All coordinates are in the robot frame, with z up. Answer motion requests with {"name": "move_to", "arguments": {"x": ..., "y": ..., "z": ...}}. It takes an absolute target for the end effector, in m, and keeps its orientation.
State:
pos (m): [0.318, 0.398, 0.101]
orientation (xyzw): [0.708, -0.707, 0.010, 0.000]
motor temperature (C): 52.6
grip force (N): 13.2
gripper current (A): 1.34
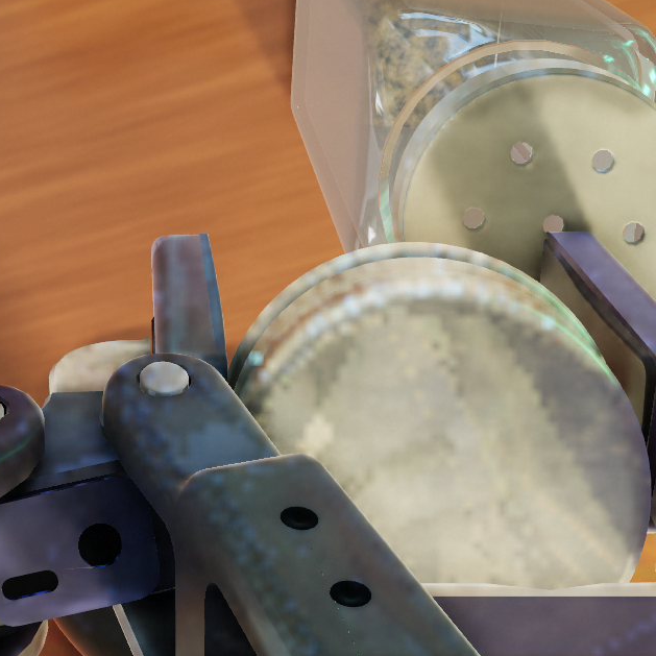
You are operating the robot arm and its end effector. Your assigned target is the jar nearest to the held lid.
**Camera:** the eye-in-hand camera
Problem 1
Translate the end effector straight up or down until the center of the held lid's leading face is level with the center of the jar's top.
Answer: {"name": "move_to", "arguments": {"x": 0.318, "y": 0.398, "z": 0.073}}
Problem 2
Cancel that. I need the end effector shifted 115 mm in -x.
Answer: {"name": "move_to", "arguments": {"x": 0.203, "y": 0.398, "z": 0.101}}
